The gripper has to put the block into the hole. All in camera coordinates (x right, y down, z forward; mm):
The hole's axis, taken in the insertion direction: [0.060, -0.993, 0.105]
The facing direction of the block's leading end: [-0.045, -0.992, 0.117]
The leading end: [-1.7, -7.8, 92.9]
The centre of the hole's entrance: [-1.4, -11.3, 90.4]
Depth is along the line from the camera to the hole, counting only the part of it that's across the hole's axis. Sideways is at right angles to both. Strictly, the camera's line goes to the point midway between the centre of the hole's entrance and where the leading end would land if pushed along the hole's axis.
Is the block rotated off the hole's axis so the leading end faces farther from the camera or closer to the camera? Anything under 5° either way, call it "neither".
neither
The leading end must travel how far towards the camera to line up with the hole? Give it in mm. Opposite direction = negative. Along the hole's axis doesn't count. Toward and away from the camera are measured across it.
2.8
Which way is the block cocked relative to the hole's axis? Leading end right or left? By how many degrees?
6° left
